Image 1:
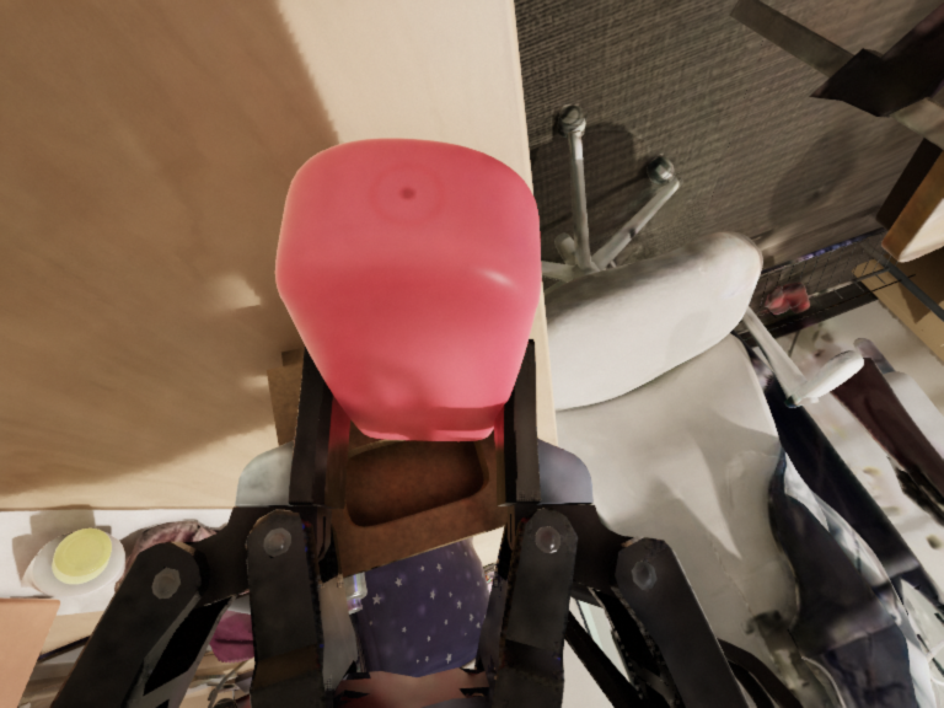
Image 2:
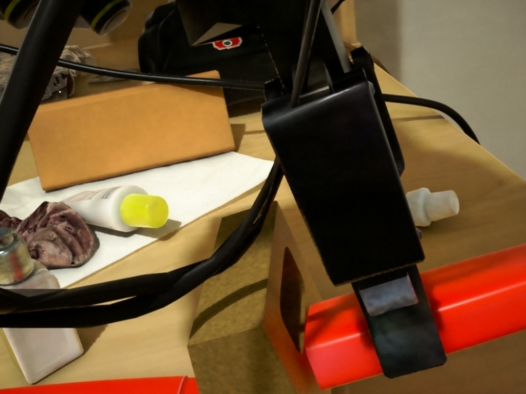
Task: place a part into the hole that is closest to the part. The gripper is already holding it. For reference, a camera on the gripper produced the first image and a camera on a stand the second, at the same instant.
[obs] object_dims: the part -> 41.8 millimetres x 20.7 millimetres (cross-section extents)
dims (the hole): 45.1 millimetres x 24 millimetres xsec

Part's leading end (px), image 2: (316, 344)
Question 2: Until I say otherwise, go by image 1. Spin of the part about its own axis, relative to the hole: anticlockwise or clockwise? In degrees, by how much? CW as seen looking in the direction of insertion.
17° clockwise
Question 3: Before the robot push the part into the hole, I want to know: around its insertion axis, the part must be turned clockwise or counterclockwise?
Counterclockwise
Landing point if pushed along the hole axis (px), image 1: (426, 409)
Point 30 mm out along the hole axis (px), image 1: (415, 459)
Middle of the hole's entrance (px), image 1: (413, 471)
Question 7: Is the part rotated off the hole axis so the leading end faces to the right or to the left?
Right
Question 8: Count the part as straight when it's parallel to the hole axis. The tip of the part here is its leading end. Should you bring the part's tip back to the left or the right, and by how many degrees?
The left, 3°
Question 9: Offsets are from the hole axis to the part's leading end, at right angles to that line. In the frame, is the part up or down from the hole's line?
It's up from the line in the frame.
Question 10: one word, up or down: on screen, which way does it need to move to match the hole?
down
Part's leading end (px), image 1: (427, 407)
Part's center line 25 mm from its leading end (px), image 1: (425, 387)
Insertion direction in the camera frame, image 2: [-0.92, 0.30, 0.26]
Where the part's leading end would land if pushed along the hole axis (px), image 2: (309, 346)
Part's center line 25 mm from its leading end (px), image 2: (379, 326)
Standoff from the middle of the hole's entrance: 0.3 cm
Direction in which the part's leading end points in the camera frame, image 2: [-0.92, 0.33, 0.21]
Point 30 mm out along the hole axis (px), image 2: (369, 276)
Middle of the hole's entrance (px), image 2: (293, 297)
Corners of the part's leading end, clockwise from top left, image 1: (363, 374), (492, 378), (492, 442), (356, 439)
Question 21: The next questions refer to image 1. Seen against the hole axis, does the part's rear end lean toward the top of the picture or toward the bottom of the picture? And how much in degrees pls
1° down
